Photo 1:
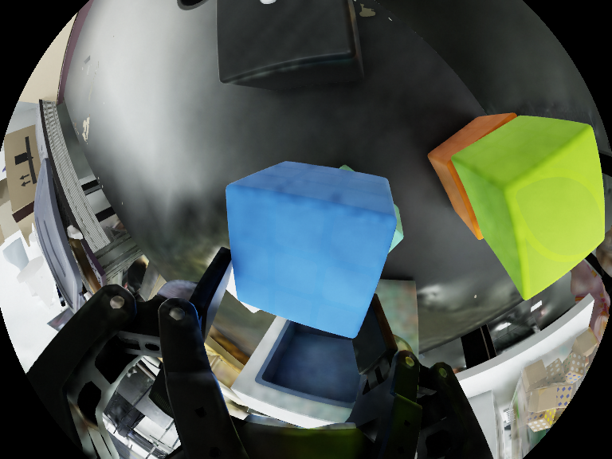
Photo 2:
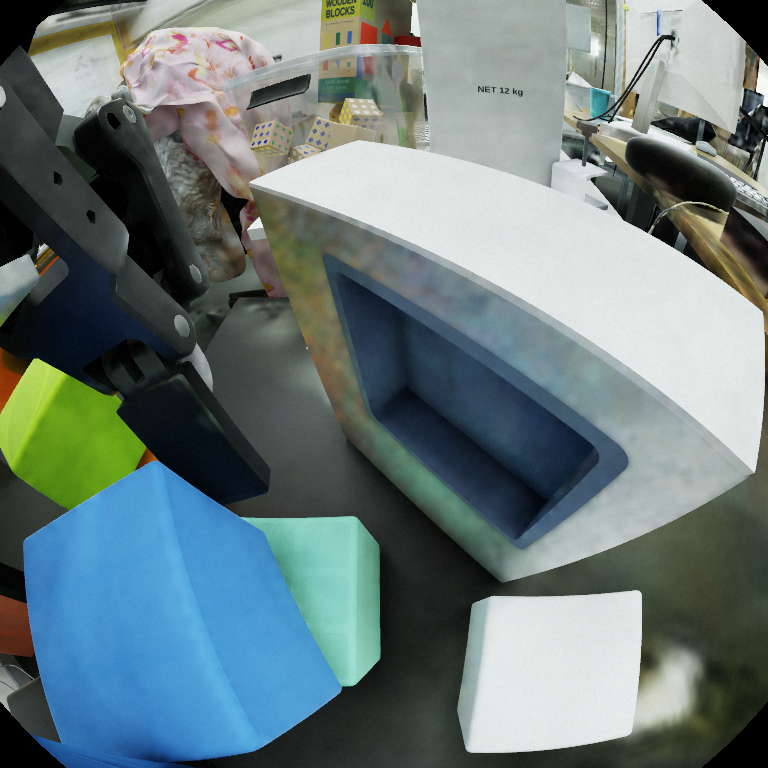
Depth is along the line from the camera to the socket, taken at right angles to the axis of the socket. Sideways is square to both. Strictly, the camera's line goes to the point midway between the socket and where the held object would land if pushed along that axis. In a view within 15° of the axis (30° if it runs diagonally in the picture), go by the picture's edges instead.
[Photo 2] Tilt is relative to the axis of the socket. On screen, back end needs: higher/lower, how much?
Lower, 12°
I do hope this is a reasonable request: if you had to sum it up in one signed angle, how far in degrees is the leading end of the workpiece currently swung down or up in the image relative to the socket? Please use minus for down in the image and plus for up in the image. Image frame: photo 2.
-12°
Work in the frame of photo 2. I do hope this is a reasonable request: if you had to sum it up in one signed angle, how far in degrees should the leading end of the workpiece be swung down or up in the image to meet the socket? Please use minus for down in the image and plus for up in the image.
+12°
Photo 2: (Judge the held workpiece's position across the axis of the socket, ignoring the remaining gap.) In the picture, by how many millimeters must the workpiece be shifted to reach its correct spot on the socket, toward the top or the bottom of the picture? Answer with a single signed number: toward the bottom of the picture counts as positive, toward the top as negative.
-3.5 mm
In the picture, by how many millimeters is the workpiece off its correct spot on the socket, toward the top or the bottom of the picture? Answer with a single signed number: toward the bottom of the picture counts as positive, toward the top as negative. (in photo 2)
+3.5 mm
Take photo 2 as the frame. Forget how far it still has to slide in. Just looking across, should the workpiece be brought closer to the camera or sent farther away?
closer
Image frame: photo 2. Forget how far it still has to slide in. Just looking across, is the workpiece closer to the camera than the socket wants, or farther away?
farther away
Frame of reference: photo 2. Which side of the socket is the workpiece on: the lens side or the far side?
the far side
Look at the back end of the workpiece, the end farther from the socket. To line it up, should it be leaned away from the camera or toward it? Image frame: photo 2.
Toward it
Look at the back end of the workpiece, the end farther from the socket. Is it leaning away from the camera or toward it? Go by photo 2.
Away
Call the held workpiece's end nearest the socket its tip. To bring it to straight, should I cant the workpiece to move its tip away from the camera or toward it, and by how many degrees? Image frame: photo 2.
Tip away from the camera, 4°
